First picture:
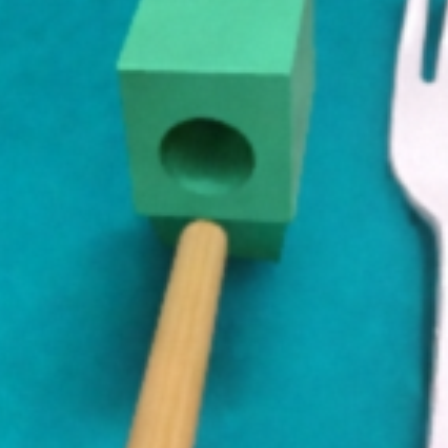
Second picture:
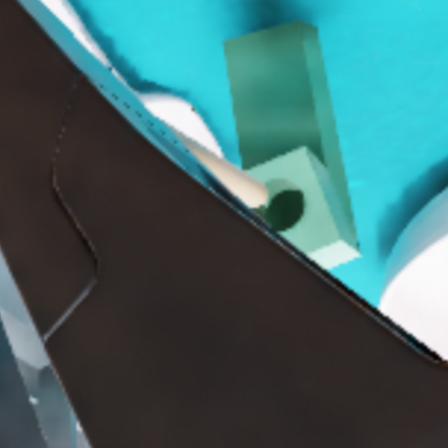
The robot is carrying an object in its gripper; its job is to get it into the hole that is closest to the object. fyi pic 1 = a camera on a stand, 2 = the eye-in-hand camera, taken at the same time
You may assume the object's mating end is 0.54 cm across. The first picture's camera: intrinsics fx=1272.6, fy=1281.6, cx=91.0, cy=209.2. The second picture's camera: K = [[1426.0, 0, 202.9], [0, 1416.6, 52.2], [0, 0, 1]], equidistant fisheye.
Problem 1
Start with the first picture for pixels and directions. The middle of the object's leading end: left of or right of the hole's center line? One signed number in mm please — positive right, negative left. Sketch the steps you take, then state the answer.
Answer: Leading end at [205, 234], hole at [206, 157]
Gap along the axis ≈ 11.9 mm
Pushed straight in, it lands at [221, 164]
Its miss has a component of 16.2 px right
Scale that way ≈ 8.94 px/mm
Offset = 16.2 / 8.94 = 1.8 mm
=> 1.8

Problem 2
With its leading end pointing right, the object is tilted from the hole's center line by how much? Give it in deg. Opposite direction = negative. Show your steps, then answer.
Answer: Leading end at [205, 234]
10 mm back along its center line: [191, 298]
If it were straight, that would be at [189, 301]
The difference has a component of 1.1 px right
At about 10.08 px/mm, that's 1.1 / 10.08 = 0.1 mm
Its rear end leans asin(0.1 / 10) = 1° that way, so its leading end points left
=> -1

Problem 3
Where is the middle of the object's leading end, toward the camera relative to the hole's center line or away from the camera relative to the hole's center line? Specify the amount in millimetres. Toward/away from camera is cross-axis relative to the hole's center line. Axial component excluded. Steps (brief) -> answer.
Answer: The first picture: leading end at [205, 234], hole at [206, 157]
The second picture: leading end at [256, 194], hole at [278, 205]
Let g be the gap along the axis, d the offset away from the first picture's camera, and s the offset to the right in the first picture
s ≈ 1.8 mm
In the first picture it looks 7.9 mm out along the axis: 0.63 g + 0.78 d - 0.01 s = 7.9
In the second picture it looks 0.9 mm across the axis (down is positive): -0.71 d + 0.7 s = 0.9
Solving: g = 11.9 mm, d = 0.5 mm
=> away, 0.5 mm
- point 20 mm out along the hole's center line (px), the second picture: [257, 189]
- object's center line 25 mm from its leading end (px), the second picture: [225, 178]
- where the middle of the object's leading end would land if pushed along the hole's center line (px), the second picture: [268, 203]
